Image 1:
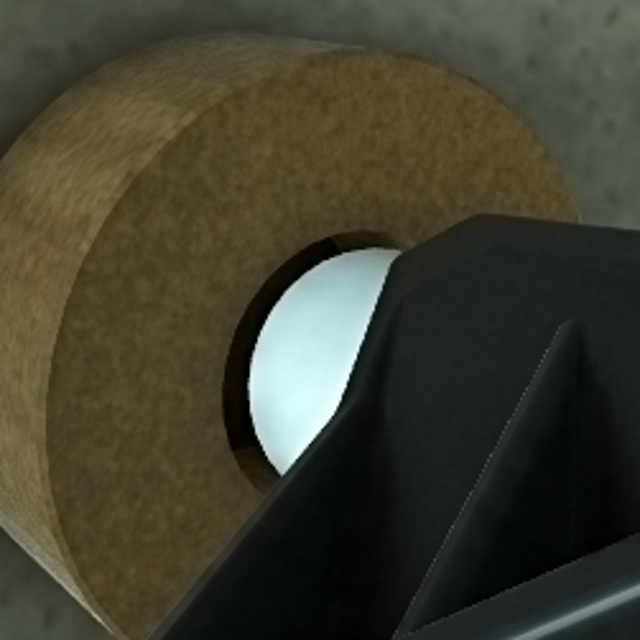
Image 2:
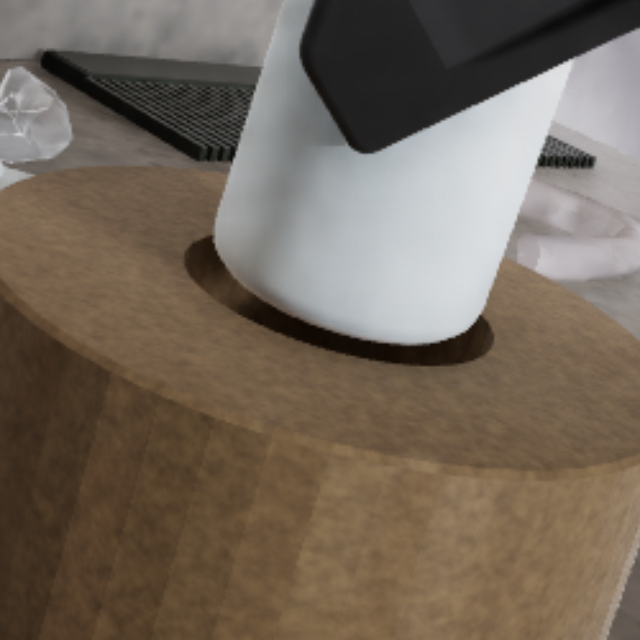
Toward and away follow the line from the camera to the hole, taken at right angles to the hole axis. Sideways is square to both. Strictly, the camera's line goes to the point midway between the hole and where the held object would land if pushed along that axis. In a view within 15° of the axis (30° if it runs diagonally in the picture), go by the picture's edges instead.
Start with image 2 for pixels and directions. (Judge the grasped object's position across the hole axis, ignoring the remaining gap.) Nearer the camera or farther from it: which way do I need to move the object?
Farther from it.
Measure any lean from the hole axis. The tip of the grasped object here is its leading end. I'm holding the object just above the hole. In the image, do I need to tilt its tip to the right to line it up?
Yes
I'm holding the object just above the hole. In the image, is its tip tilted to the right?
No
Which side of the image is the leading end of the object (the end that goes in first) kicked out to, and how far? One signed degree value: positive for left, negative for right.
2°
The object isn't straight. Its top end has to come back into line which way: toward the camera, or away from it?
away
